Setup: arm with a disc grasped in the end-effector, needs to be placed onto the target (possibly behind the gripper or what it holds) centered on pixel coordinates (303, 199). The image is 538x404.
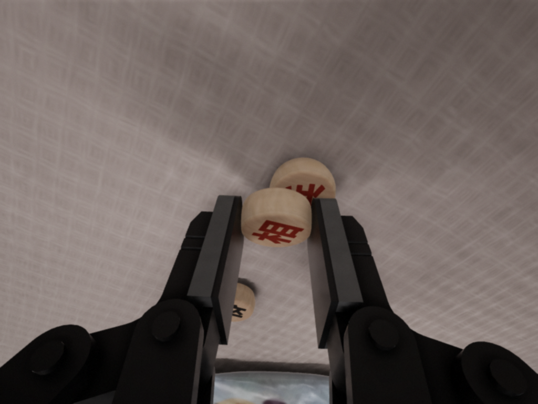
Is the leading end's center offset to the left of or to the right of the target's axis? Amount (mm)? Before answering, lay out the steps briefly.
Leading end at [276, 205], target at [303, 199]
Gap along the axis ≈ 4.6 mm
Pushed straight on, it lands at [276, 197]
Its miss has a component of 26.3 px to the left
Scale that way ≈ 2.78 px/mm
Offset = 26.3 / 2.78 = 9.5 mm
So: 9.5 mm left

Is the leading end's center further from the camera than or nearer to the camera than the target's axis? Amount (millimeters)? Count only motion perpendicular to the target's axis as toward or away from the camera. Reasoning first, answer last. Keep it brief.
Leading end at [276, 205], target at [303, 199]
Gap along the axis ≈ 4.6 mm
Pushed straight on, it lands at [276, 197]
Its miss has a component of 2.9 px nearer to the camera
Scale that way ≈ 2.21 px/mm
Offset = 2.9 / 2.21 = 1.3 mm
So: 1.3 mm nearer

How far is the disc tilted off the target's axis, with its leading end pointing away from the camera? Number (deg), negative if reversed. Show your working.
Leading end at [276, 205]
10 mm back along its center line: [276, 231]
If it were straight, that would be at [276, 225]
The difference has a component of 7.0 px further from the camera
At about 2.27 px/mm, that's 7.0 / 2.27 = 3.1 mm
Its rear end leans asin(3.1 / 10) = 18° that way, so its leading end points nearer to the camera
So: -18

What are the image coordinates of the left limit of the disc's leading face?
[243, 206]

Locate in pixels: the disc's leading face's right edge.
[310, 205]

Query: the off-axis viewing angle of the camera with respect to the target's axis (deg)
38

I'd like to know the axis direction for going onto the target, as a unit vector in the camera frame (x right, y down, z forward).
[0.03, -0.61, 0.79]

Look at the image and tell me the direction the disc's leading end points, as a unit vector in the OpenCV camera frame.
[0.04, -0.83, 0.56]
